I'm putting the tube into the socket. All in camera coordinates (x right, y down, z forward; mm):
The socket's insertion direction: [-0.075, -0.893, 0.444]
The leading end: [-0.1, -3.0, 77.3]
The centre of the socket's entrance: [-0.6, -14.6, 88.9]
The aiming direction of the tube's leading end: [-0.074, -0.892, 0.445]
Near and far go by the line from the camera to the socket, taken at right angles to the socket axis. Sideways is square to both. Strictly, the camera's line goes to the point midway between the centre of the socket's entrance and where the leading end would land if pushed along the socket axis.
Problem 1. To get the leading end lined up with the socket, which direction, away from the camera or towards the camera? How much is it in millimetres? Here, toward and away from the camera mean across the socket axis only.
Away, 5.2 mm
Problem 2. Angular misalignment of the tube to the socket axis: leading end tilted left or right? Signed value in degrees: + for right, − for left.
0
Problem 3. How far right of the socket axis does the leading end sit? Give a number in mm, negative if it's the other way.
-0.5
